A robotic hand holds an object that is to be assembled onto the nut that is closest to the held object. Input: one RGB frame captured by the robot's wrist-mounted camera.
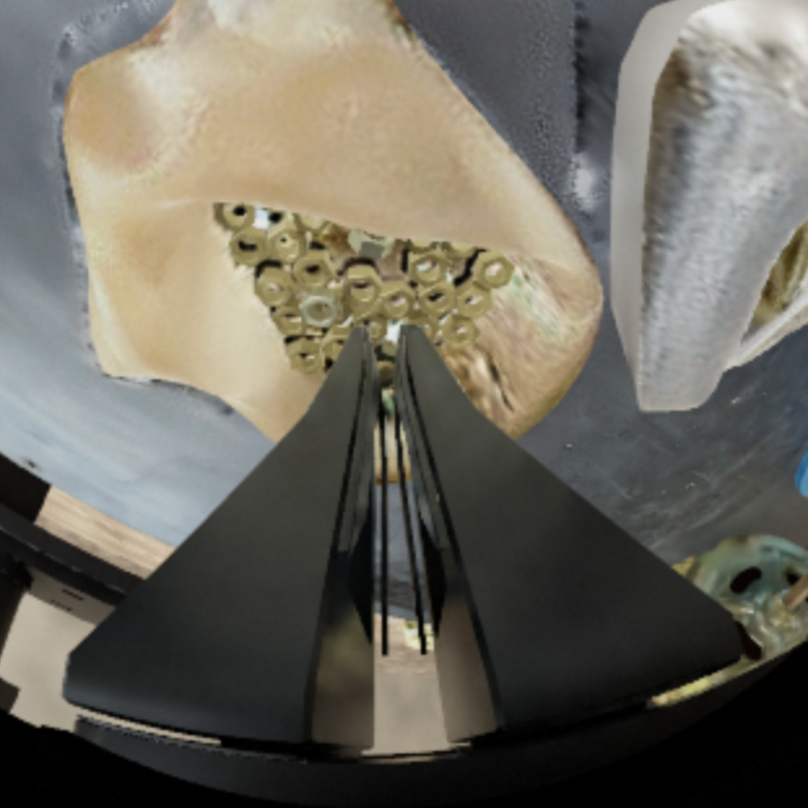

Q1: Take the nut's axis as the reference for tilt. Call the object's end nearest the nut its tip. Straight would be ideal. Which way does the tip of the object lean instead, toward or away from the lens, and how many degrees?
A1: Away from the lens, 10°
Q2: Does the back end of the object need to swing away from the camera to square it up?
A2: Yes
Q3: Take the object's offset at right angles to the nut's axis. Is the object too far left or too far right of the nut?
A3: right
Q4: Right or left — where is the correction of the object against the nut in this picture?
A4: Left
